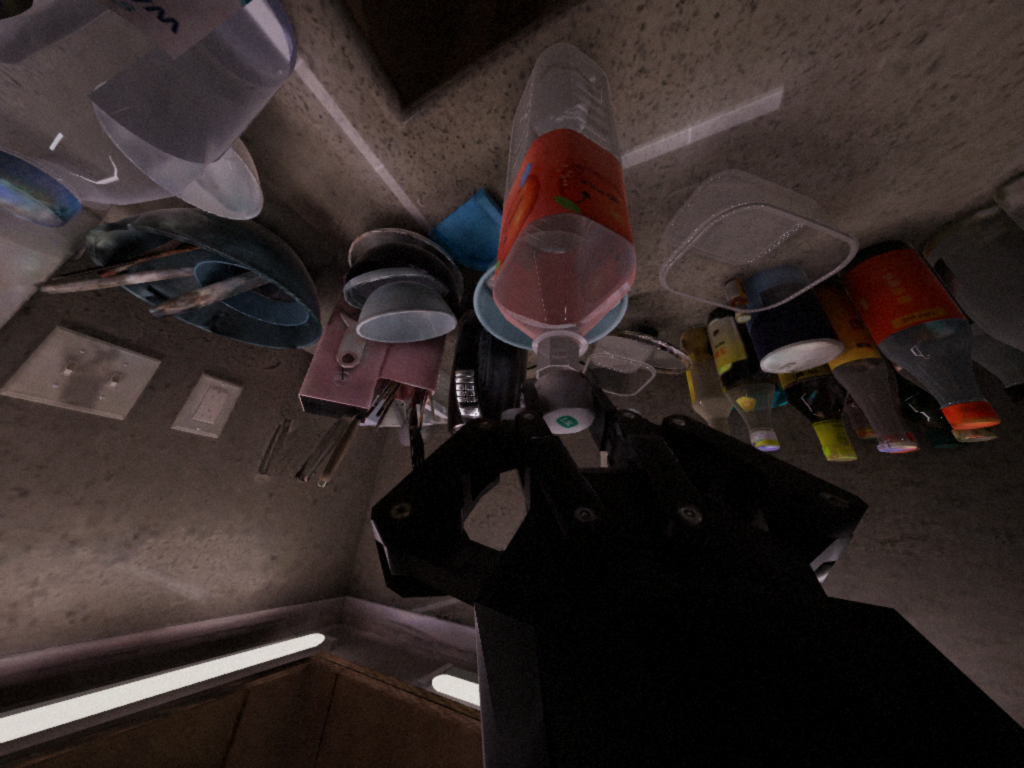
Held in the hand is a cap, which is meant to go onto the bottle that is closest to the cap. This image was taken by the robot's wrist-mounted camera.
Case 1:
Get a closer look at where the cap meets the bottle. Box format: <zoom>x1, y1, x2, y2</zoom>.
<zoom>510, 350, 620, 460</zoom>
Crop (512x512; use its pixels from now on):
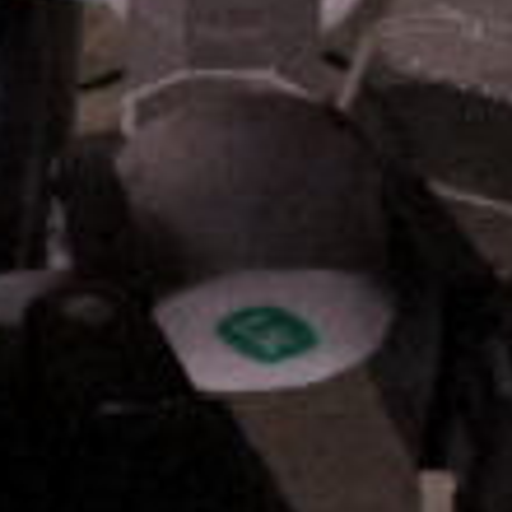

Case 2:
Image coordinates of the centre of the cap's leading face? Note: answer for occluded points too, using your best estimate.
[240, 171]

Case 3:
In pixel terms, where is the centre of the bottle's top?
[220, 118]

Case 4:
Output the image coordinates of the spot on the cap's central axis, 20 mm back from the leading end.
[263, 318]

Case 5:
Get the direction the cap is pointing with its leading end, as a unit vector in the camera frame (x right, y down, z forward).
[-0.03, -0.81, 0.59]

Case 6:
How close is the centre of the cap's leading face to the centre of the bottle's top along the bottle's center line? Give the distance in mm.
7 mm

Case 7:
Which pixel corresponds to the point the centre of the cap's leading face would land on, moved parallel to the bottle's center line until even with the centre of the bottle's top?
[240, 116]

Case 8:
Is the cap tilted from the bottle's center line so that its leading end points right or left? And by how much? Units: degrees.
left, 7°

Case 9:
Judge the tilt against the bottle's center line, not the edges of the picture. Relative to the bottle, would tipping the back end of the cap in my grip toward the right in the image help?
No

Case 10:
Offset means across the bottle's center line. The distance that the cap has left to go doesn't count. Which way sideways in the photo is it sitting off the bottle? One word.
right

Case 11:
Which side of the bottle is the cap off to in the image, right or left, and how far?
Right, 2 mm

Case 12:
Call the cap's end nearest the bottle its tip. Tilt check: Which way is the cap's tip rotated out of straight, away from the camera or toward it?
The tip is rotated 10° away from the camera.
